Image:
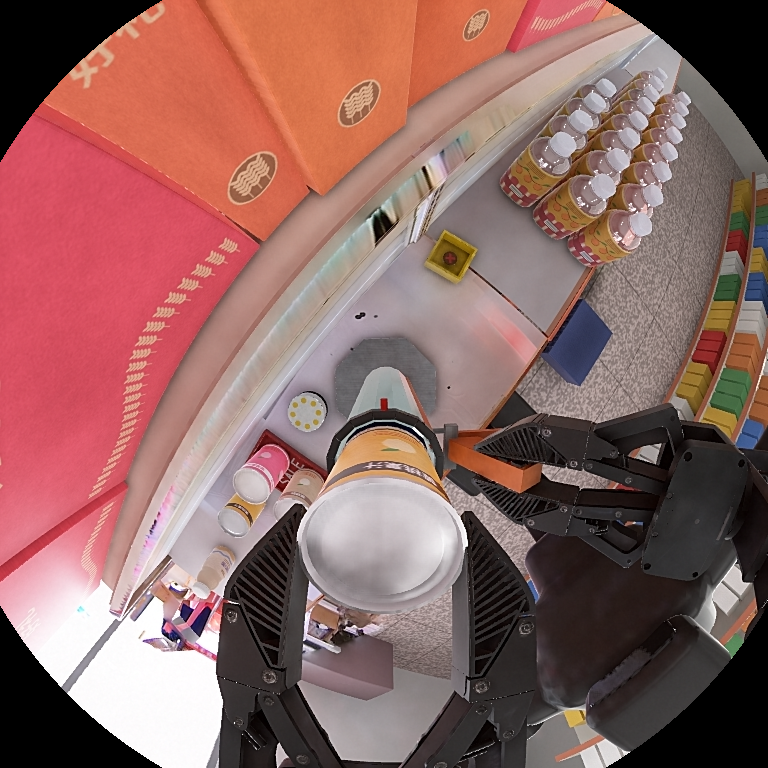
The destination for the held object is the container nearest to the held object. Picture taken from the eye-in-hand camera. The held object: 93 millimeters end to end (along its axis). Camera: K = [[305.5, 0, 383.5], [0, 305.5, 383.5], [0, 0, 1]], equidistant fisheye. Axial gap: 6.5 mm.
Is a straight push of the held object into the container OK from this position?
Not yet. Swing the held object's tail end 7° away from the viewer, pivoting on its leading end. Then push it straight in.
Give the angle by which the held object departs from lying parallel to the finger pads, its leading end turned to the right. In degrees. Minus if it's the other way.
0
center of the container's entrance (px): [385, 467]
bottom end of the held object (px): [384, 472]
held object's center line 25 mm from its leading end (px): [384, 487]
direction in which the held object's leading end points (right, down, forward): [0.01, -0.05, 1.00]
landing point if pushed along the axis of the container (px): [384, 468]
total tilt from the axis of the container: 7°
